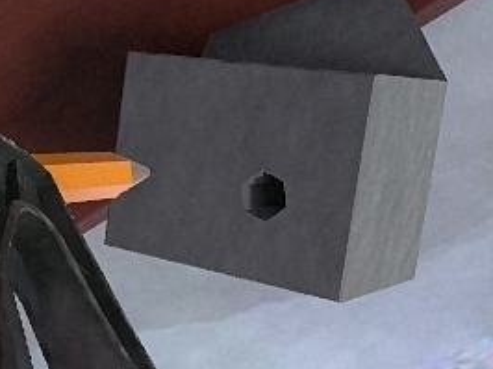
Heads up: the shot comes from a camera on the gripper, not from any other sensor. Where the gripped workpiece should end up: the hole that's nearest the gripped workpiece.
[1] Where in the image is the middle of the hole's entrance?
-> (263, 195)
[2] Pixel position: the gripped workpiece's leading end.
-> (154, 171)
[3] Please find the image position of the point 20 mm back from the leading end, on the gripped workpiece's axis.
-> (105, 175)
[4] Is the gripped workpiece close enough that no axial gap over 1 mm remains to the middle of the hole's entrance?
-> No
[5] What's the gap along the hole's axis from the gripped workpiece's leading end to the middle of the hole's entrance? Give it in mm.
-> 29 mm
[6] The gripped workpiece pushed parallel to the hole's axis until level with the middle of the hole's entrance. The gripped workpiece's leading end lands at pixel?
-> (227, 166)
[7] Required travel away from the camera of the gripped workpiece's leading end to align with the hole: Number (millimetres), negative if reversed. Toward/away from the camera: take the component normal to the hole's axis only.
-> -7
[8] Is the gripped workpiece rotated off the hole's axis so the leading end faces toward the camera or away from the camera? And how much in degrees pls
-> 6° away
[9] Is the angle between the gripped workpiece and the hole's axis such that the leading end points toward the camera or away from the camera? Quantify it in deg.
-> 6° away
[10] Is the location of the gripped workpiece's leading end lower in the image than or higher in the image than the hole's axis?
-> Higher
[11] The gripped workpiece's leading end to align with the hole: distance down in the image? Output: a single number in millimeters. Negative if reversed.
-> 7
